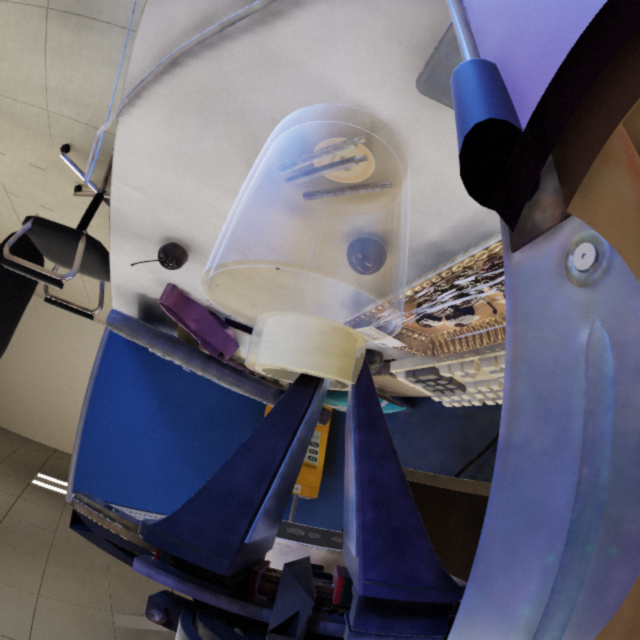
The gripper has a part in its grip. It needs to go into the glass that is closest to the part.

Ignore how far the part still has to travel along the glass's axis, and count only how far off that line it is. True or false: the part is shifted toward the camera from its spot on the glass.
True
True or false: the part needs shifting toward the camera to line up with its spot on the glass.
False
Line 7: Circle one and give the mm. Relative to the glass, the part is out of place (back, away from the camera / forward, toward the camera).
Forward, toward the camera, 6.0 mm
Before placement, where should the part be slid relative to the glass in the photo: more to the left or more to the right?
It should be slid more to the left.
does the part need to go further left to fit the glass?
yes
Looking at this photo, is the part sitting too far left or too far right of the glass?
It's sitting too far right.
